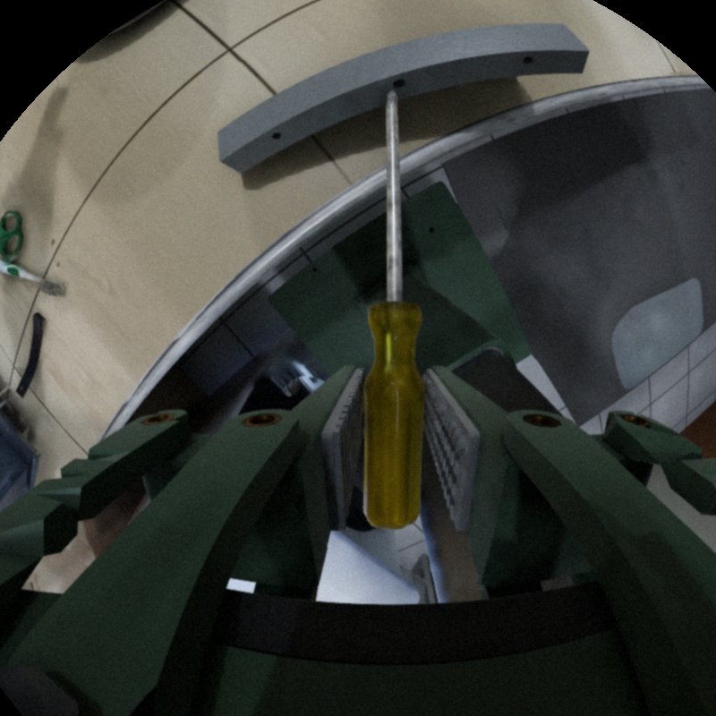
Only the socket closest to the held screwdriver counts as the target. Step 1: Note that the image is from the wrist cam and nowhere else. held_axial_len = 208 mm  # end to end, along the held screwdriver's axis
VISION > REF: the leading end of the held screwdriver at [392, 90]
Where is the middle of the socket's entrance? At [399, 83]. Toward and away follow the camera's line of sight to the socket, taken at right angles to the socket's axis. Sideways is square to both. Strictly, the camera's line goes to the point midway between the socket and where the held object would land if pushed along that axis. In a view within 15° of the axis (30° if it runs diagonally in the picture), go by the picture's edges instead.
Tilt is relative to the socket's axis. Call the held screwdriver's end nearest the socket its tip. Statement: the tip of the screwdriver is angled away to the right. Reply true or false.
true

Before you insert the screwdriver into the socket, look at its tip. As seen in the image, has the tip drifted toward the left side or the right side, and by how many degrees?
The right side, 13 degrees

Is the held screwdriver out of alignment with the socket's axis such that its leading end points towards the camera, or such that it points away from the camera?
away

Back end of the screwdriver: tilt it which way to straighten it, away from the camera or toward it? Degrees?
Away from the camera, 8°

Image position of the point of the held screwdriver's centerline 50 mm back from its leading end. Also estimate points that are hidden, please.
[393, 153]

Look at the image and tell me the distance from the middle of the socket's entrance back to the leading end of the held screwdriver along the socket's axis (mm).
3 mm

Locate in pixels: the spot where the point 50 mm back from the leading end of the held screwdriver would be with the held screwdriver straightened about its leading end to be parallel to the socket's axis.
[422, 154]

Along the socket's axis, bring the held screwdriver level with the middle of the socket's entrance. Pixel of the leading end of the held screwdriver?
[390, 87]
